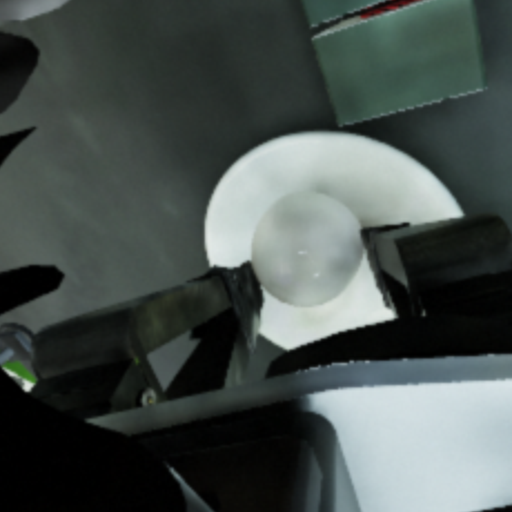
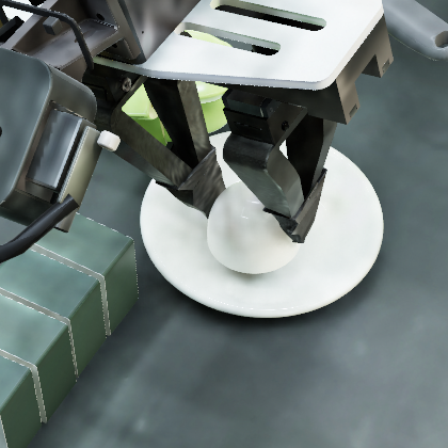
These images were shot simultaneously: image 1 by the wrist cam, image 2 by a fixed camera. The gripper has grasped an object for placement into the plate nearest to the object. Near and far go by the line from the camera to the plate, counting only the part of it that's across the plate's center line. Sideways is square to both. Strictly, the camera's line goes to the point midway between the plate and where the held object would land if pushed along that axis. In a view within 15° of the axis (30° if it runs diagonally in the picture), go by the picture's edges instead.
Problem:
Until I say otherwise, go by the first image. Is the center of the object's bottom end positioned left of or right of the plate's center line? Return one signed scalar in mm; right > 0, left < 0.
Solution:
-10.6

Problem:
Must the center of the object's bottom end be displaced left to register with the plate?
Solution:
no

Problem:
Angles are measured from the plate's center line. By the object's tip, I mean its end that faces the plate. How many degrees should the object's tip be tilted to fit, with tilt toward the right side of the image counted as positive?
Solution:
2°

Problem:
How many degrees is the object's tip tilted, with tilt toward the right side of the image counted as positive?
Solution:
-2°

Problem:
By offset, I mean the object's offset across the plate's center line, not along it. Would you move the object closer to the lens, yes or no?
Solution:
No

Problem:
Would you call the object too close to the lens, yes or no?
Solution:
Yes

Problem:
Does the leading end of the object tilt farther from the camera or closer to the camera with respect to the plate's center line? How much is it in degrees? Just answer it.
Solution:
farther, 1°

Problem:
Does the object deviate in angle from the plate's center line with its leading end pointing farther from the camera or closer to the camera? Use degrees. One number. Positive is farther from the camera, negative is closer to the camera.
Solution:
1
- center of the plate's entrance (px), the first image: (331, 267)
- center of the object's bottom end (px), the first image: (311, 240)
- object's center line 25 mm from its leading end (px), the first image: (293, 280)
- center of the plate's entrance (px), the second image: (263, 217)
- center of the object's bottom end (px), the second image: (254, 238)
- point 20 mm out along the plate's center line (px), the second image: (264, 184)
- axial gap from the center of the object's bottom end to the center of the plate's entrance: 1.5 mm
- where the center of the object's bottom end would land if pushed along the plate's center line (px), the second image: (254, 241)
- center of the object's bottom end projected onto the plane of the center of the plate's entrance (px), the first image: (312, 238)

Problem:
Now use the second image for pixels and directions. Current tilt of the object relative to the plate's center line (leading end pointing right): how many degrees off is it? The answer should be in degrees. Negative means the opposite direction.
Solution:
1
